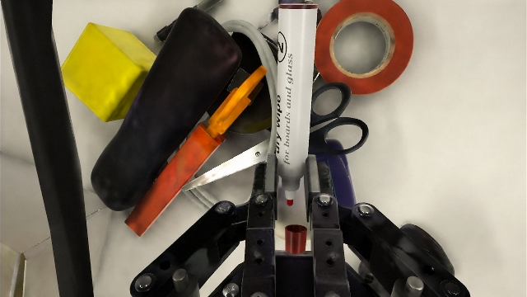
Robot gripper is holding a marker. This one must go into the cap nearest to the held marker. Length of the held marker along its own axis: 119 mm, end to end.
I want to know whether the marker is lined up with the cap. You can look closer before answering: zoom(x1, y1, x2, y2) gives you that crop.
zoom(220, 140, 330, 250)
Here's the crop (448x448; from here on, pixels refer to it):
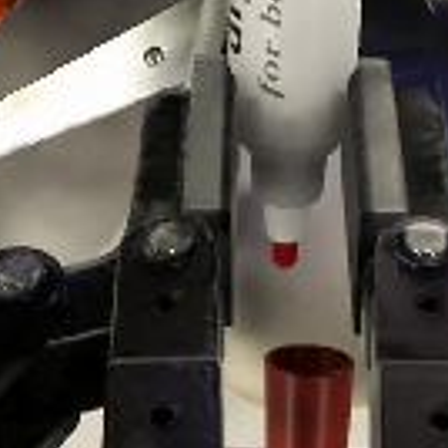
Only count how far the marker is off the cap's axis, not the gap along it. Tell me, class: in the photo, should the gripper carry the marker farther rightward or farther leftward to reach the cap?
It should carry it farther rightward.
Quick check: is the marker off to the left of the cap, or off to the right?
It's off to the left.
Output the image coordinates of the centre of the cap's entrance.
(309, 359)
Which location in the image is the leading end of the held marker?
(284, 265)
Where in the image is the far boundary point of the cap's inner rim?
(309, 345)
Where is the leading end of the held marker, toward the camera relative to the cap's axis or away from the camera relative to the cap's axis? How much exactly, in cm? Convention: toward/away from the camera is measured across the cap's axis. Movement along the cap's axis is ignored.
0.39 cm toward
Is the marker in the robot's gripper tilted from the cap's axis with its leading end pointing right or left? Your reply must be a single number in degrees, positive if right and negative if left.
-1
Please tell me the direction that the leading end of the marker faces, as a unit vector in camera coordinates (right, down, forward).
[0.00, 0.90, 0.43]
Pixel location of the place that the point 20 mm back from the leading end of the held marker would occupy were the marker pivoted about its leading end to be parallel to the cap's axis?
(288, 140)
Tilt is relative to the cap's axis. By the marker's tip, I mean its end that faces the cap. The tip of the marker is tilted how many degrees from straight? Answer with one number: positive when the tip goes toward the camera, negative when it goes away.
-19°
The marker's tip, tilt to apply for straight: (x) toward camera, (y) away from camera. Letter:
x
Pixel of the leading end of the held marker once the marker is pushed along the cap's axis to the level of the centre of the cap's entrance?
(280, 365)
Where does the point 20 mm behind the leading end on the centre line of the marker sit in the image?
(288, 156)
